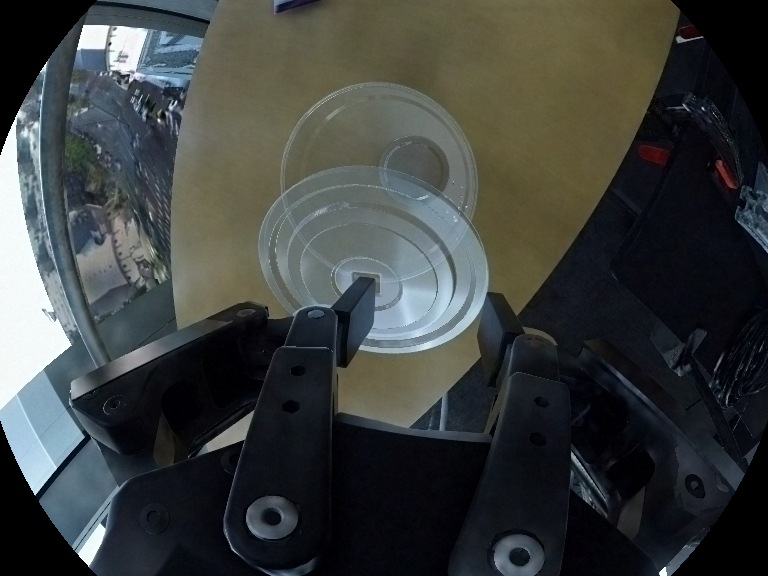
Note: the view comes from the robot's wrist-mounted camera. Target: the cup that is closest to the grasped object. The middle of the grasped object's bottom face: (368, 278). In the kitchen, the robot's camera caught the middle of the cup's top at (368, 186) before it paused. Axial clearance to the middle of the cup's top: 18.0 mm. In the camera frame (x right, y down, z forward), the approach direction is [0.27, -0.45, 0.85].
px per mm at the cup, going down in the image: 2.2
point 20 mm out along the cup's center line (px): (351, 192)
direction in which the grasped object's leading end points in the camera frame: [0.18, -0.68, 0.71]
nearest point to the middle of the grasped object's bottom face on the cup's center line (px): (353, 191)
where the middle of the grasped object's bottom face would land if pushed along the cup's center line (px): (380, 262)
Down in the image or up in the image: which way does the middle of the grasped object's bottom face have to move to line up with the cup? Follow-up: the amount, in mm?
up, 36.3 mm
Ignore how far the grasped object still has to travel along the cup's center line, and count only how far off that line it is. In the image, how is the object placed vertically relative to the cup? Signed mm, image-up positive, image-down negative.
-36.3 mm
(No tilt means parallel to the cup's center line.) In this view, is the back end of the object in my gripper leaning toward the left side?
No
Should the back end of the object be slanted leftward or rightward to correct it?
It should be slanted leftward.
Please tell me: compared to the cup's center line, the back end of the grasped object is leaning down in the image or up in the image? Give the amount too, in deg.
down, 16°
